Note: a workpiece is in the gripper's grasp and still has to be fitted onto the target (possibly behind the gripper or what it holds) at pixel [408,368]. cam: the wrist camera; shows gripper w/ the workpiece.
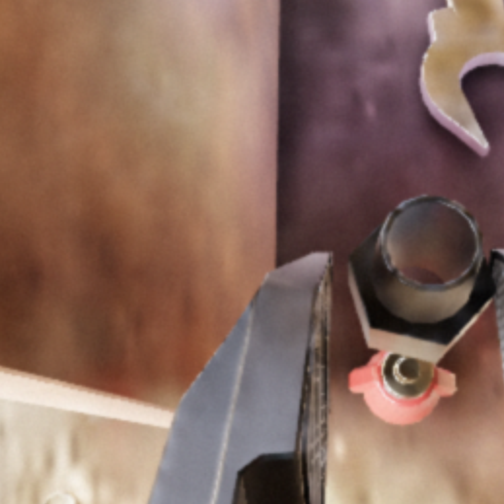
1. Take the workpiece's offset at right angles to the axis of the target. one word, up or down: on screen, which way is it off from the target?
up
